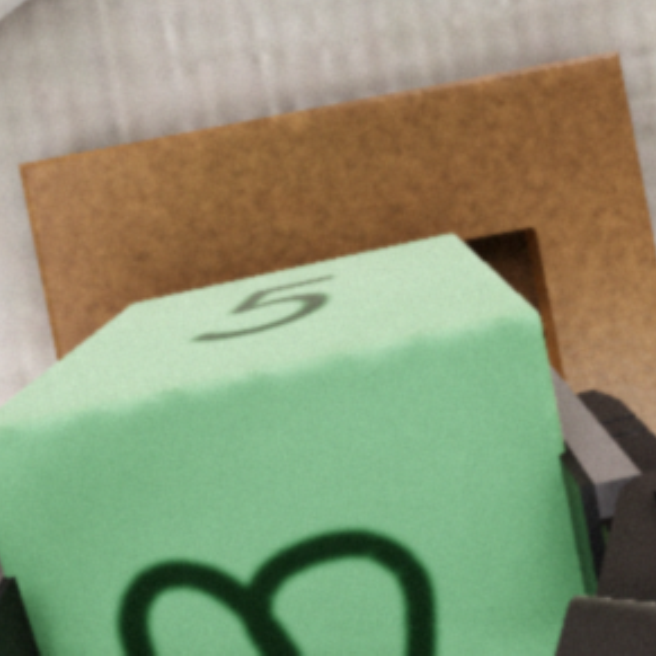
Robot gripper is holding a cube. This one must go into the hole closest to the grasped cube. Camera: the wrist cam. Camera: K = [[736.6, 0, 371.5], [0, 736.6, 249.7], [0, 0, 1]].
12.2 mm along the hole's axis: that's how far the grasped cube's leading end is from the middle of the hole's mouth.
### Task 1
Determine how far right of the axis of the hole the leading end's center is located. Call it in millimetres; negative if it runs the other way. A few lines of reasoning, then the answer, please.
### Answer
Leading end at (329, 420), hole at (411, 409)
Gap along the axis ≈ 12.2 mm
Pushed straight in, it lands at (331, 407)
Its miss has a component of 80.4 px left
Scale that way ≈ 4.5 px/mm
Offset = 80.4 / 4.5 = 17.9 mm
=> -17.9
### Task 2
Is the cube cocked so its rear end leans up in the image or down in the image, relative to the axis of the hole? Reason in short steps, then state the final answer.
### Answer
Leading end at (329, 420)
50 mm back along its center line: (320, 559)
If it were straight, that would be at (316, 506)
The difference has a component of 54.7 px down in the image
At about 7.24 px/mm, that's 54.7 / 7.24 = 7.6 mm
Its rear end leans asin(7.6 / 50) = 9° that way, so its leading end points up in the image
=> down
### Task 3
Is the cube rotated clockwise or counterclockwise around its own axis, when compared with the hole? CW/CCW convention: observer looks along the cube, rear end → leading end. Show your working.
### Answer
Across its leading end, its midline runs from (172, 455) to (486, 385)
Matched to the hole, that would run from (171, 451) to (486, 389)
So it's rolled about 2° counterclockwise
=> counterclockwise
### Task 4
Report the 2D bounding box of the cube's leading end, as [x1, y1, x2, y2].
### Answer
[130, 231, 515, 596]
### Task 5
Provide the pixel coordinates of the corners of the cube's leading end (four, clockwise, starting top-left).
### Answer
(130, 303), (455, 231), (515, 530), (211, 596)
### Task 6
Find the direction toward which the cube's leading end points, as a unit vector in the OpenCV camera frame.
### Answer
[-0.03, -0.16, 0.99]
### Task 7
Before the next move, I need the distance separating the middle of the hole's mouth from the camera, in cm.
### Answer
16.8 cm
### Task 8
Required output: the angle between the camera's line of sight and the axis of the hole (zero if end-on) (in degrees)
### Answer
13
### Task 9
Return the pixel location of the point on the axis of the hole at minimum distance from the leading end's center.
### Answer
(416, 422)
